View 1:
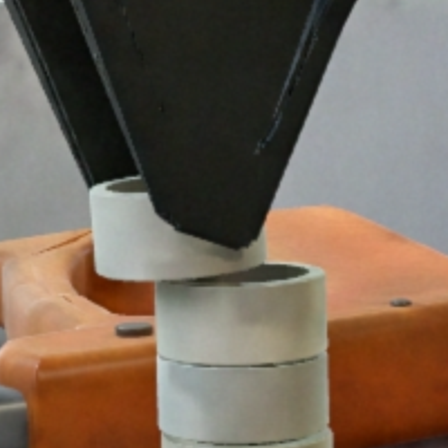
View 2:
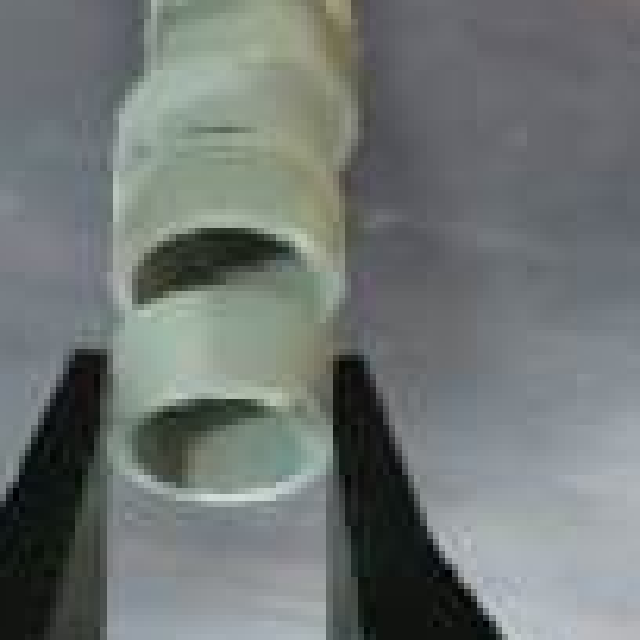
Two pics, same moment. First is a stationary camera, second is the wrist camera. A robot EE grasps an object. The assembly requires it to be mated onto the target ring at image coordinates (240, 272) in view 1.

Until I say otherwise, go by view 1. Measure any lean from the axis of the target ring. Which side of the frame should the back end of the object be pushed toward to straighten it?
Right

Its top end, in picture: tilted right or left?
left

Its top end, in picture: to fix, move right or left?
right

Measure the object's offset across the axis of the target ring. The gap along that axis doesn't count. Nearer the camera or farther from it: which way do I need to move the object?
Farther from it.

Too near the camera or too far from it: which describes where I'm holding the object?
Too near the camera.

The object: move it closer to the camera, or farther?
Farther

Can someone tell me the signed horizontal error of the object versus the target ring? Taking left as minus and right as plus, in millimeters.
-7 mm
